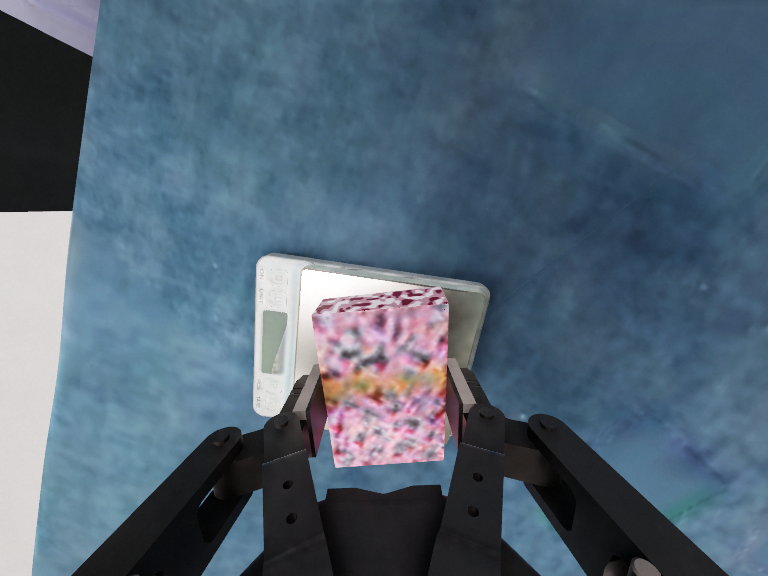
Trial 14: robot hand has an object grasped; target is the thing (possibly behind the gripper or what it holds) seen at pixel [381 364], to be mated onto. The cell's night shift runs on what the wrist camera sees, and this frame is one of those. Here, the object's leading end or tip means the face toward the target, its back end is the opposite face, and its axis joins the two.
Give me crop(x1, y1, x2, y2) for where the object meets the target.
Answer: crop(130, 200, 500, 570)
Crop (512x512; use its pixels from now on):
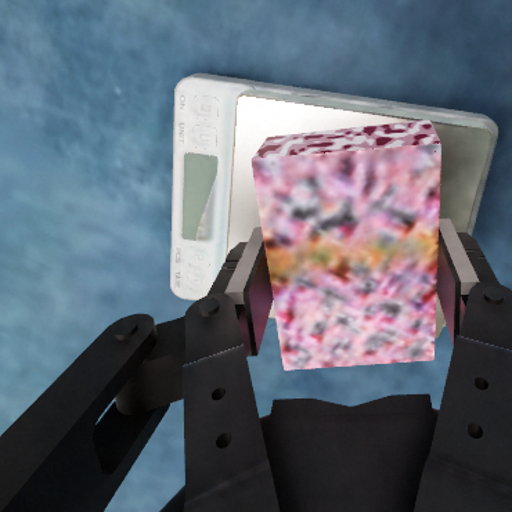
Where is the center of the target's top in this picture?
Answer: [347, 228]
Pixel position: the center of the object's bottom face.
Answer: [353, 237]
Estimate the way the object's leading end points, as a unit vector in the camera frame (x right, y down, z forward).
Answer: [-0.01, -0.38, 0.92]
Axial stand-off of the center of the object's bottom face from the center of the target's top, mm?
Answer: 13.1 mm
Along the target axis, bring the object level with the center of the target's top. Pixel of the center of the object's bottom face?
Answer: [353, 219]
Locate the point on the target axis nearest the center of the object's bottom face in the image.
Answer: [347, 246]
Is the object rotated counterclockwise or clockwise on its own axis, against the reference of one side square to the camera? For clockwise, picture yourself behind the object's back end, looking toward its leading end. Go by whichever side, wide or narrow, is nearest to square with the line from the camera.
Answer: counterclockwise
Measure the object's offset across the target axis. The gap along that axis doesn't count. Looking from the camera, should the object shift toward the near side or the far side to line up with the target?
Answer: Far side
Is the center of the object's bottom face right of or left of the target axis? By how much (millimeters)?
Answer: right, 2.2 mm
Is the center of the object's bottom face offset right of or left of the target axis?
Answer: right
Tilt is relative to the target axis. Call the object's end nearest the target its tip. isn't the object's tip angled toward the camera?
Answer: yes
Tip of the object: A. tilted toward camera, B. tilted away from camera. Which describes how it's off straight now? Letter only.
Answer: A
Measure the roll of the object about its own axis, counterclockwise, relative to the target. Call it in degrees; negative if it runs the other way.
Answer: 11.9
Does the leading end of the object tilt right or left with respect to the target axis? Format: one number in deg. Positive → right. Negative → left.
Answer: -1.0
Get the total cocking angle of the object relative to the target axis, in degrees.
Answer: 6.5°
